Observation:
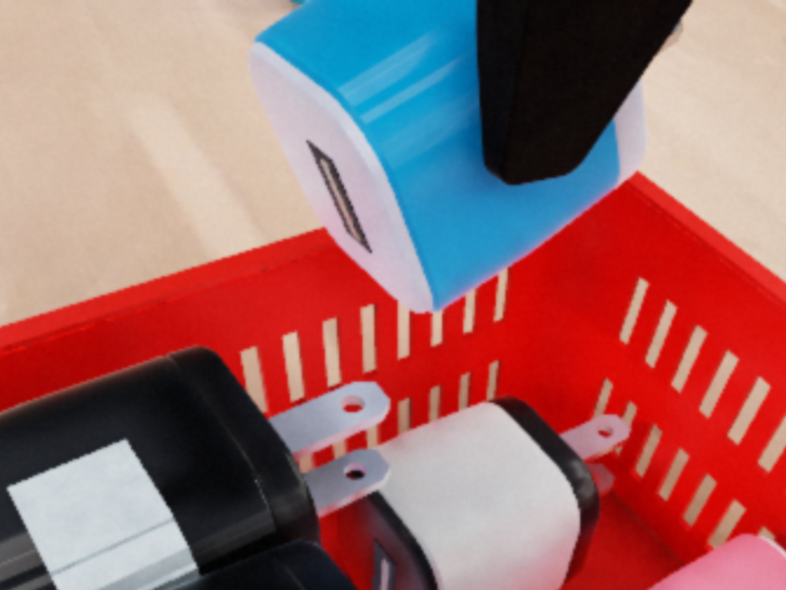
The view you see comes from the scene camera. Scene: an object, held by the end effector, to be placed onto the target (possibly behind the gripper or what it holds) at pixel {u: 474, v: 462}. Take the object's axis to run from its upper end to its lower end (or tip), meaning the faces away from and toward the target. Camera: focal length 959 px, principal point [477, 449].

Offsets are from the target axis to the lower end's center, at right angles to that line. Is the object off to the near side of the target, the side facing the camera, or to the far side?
far
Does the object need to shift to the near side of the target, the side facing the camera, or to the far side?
near
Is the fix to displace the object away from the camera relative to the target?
No
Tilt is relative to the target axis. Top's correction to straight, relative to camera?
7° away from the camera.
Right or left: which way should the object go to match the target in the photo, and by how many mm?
Right, 4 mm
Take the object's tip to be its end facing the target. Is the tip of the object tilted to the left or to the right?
The tip is tilted to the right.
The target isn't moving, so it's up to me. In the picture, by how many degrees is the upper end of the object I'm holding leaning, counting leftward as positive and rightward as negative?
17°
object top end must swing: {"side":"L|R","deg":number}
{"side":"R","deg":17}
